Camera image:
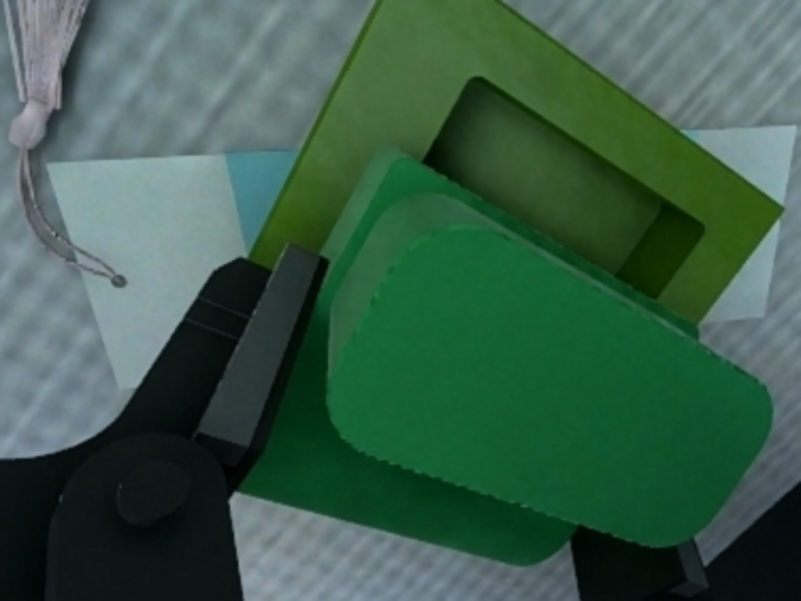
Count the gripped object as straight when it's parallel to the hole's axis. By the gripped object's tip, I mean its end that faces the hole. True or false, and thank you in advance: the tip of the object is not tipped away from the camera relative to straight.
False
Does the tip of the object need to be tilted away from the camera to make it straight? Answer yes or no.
no
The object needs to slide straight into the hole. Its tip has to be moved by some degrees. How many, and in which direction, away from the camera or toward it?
2 degrees, toward the camera.
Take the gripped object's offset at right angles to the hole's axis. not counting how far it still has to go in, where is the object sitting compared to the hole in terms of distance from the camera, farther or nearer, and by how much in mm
farther, 6 mm
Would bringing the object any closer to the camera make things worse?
No
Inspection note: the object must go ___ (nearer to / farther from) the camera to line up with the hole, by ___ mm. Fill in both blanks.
Nearer to, 6 mm
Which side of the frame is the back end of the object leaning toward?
Right
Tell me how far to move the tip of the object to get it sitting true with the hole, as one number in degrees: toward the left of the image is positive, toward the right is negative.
-8°
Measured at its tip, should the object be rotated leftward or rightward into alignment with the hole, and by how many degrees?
Rightward, 8°
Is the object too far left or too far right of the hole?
left
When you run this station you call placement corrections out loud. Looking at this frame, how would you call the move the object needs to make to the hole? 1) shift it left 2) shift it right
2
